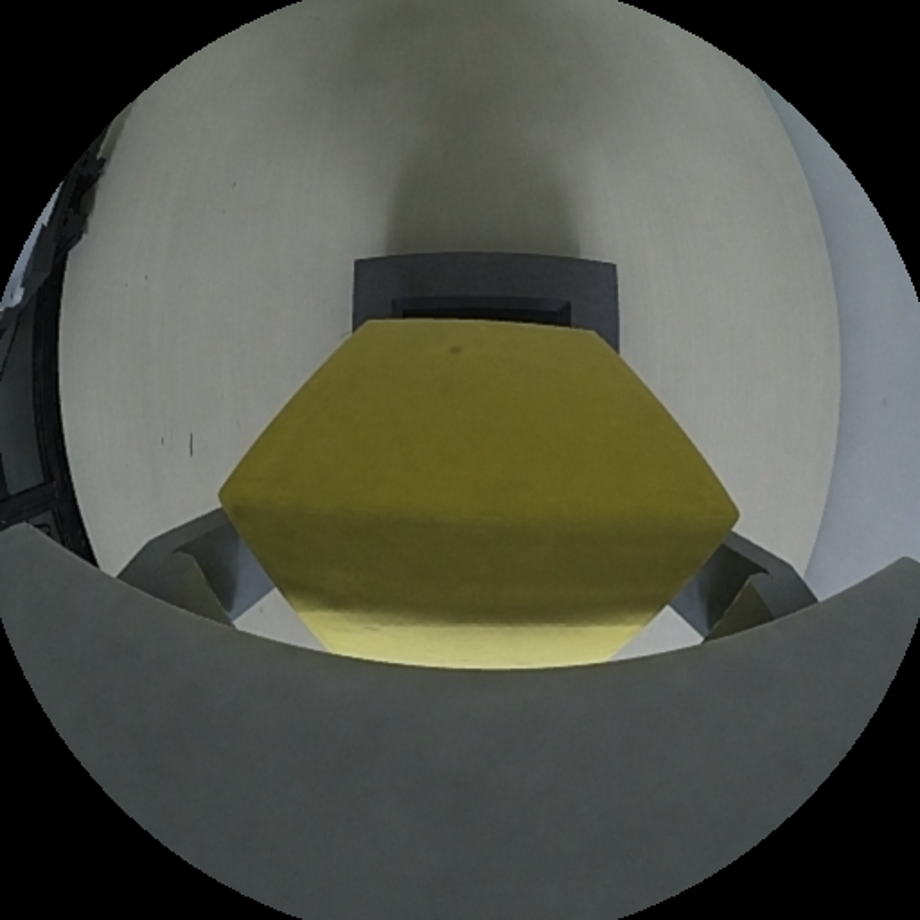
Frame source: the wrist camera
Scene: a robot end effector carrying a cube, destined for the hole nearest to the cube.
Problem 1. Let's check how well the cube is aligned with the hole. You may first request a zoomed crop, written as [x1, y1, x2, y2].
[170, 210, 710, 750]
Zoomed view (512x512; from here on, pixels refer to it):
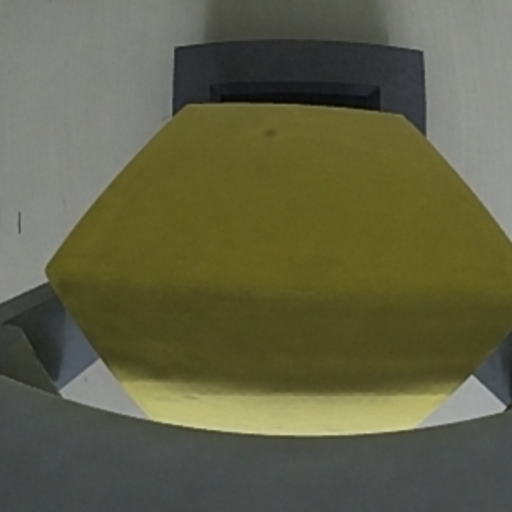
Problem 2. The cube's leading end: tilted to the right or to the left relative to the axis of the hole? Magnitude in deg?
0 degrees
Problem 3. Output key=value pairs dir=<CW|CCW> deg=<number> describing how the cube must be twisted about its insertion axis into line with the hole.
dir=CCW deg=2
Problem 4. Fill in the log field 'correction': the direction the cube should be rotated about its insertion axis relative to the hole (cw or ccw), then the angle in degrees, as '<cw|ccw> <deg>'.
ccw 2
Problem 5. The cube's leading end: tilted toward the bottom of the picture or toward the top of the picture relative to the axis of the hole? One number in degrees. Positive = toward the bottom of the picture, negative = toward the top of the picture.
-25
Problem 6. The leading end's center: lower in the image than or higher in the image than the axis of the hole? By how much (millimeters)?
9.8 mm lower
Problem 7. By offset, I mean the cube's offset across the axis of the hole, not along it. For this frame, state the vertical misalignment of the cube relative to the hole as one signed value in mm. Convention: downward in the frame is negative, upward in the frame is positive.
-9.8 mm
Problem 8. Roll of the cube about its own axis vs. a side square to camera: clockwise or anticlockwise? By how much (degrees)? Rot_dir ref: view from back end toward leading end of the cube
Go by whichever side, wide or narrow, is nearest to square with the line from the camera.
3 degrees clockwise
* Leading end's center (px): (290, 199)
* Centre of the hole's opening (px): (295, 166)
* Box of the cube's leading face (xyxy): [185, 103, 403, 271]
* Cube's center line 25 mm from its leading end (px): (290, 254)
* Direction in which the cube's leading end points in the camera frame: [0.04, -0.63, 0.78]
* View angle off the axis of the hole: 2 degrees
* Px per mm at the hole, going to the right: 2.9
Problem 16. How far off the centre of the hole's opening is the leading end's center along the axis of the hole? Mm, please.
Hard to tell when looking along the axis: about 5 to 18 mm. A side view would help.
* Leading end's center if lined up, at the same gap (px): (296, 167)
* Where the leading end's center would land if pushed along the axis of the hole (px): (290, 194)
